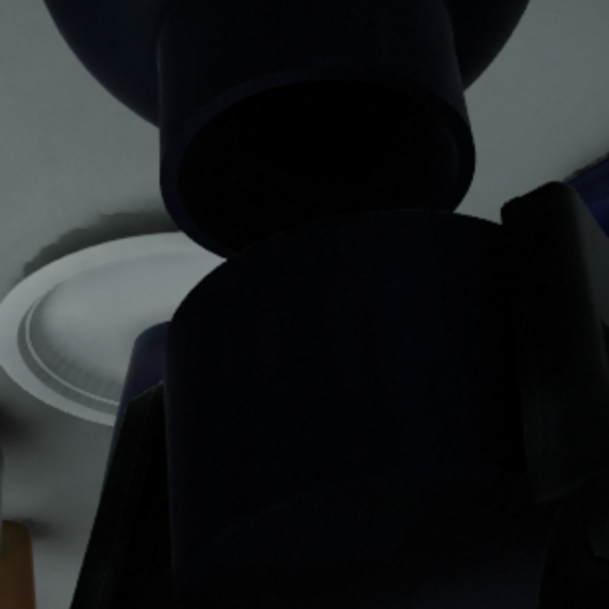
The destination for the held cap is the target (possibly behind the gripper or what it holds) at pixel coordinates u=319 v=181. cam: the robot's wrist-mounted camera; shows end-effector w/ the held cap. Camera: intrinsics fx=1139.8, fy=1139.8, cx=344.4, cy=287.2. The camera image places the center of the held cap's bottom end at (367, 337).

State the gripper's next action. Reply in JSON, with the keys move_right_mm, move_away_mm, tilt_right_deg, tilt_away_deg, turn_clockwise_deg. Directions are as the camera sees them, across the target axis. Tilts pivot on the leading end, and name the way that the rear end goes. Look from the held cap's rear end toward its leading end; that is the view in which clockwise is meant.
{"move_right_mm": -3.1, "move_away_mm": 0.6, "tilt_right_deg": -2, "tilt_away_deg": 2, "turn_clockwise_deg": 0}
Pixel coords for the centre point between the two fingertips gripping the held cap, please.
(383, 339)
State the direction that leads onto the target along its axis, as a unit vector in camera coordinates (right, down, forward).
[-0.10, -0.83, 0.56]
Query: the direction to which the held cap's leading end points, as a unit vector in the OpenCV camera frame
[-0.13, -0.80, 0.58]
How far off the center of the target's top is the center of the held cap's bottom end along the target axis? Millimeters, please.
22 mm
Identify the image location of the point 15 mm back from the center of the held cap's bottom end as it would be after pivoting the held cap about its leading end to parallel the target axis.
(384, 468)
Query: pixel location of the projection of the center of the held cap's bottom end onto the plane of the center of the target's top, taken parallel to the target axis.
(346, 174)
